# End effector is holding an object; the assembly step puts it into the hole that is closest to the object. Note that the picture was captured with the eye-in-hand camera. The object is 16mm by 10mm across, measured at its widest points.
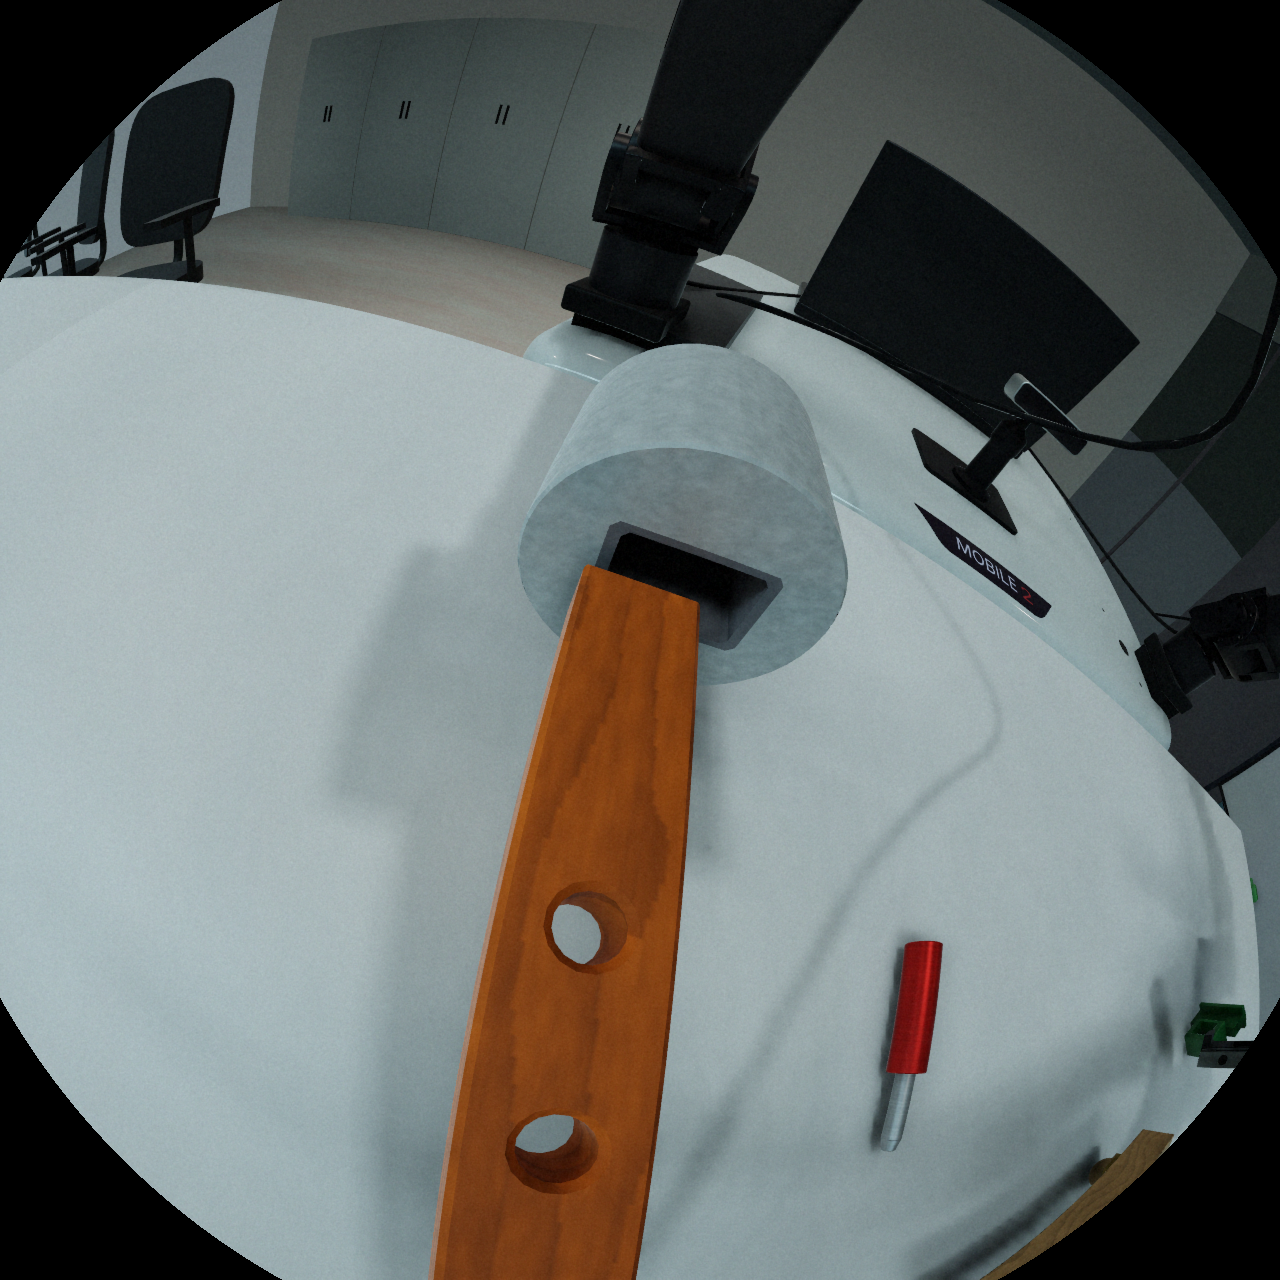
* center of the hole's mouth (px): (679, 593)
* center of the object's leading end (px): (632, 605)
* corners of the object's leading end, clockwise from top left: (586, 559), (702, 600), (673, 644), (567, 610)
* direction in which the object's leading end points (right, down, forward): [0.11, -0.74, 0.66]
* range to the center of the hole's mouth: 7.1 cm
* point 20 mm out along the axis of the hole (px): (663, 717)
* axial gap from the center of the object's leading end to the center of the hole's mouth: 3.6 mm
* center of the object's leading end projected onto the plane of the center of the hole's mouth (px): (636, 586)
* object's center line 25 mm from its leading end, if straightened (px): (599, 777)
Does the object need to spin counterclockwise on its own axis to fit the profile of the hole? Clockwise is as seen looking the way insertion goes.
yes
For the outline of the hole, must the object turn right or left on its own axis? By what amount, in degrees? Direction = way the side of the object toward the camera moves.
2° left
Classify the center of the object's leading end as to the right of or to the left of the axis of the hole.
left
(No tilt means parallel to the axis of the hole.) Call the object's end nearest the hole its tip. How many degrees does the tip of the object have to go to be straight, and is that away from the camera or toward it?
3°, toward the camera
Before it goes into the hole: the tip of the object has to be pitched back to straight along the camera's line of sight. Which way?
Toward the lens
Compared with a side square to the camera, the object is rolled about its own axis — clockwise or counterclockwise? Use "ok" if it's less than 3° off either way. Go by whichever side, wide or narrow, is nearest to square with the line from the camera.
clockwise
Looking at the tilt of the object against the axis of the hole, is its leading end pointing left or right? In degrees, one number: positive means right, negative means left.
-1
